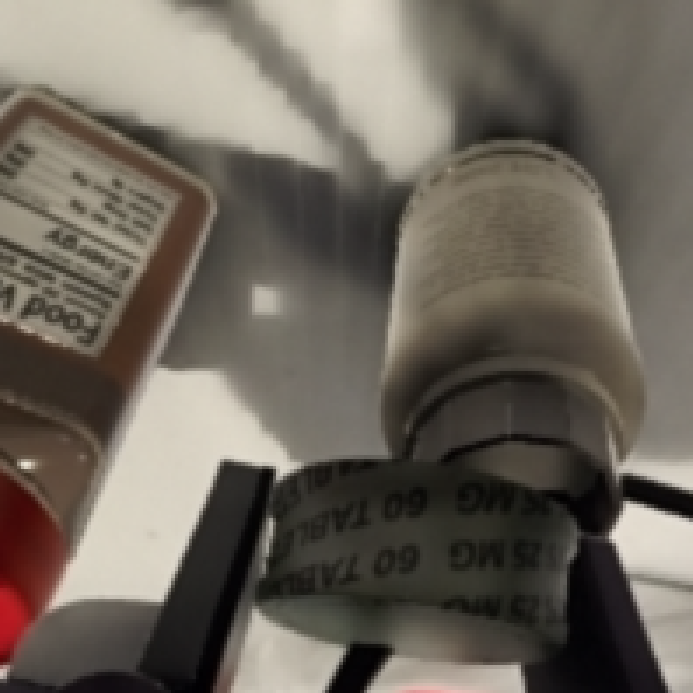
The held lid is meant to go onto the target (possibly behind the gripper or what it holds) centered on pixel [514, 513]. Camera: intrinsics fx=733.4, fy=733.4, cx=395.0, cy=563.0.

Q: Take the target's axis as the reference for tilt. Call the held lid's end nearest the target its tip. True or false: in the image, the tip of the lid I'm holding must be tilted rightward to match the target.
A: False
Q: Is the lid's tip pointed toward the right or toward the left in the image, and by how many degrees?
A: Toward the right, 7°
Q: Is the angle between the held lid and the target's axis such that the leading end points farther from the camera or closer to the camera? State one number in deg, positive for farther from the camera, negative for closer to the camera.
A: -21
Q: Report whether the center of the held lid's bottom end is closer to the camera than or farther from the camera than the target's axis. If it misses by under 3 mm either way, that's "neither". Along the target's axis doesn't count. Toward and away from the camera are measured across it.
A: closer
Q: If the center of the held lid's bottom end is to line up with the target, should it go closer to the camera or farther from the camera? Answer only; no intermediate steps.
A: farther
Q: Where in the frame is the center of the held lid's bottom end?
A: [423, 523]
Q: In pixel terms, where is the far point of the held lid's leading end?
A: [437, 566]
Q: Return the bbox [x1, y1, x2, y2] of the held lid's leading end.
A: [272, 457, 577, 568]
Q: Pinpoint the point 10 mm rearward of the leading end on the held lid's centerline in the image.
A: [412, 596]
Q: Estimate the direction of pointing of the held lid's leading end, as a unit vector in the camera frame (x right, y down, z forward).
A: [0.14, -0.95, 0.27]
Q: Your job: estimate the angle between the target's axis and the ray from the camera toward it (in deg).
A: 48
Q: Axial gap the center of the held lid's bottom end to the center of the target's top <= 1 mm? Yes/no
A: no
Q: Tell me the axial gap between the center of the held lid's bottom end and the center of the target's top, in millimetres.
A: 15.6
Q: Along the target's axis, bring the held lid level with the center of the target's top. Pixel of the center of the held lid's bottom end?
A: [427, 441]
